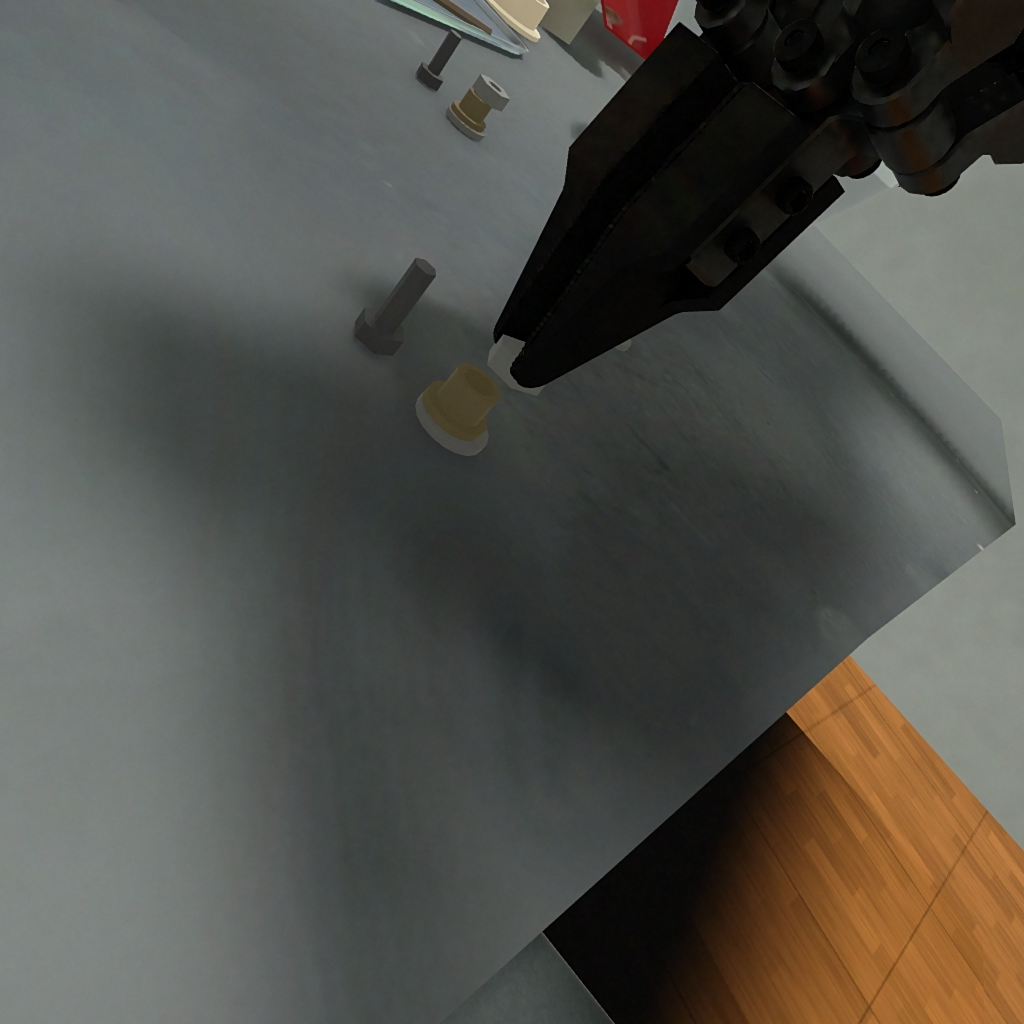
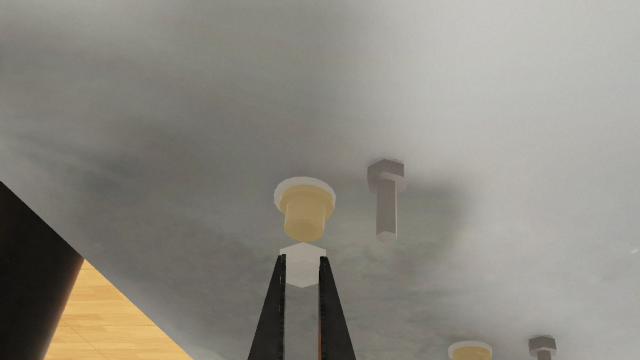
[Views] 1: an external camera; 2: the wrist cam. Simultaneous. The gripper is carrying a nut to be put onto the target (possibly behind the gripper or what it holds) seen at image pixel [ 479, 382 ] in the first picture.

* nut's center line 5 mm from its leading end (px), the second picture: x=302, y=274
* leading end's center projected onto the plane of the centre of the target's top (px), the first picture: x=499, y=388
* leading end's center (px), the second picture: x=302, y=256
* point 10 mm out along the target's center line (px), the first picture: x=511, y=345
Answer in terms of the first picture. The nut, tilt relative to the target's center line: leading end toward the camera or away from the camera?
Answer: toward
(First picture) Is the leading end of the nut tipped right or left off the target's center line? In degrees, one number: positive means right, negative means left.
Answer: 4.6
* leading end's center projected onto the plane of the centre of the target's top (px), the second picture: x=304, y=242
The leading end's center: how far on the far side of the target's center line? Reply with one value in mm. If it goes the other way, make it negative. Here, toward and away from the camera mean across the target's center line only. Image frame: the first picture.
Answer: 3.8
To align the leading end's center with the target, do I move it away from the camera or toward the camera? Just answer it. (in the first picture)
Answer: toward
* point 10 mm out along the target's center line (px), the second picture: x=299, y=265
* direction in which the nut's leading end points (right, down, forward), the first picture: [-0.55, 0.67, 0.50]
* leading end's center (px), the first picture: x=513, y=373
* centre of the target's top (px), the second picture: x=303, y=230
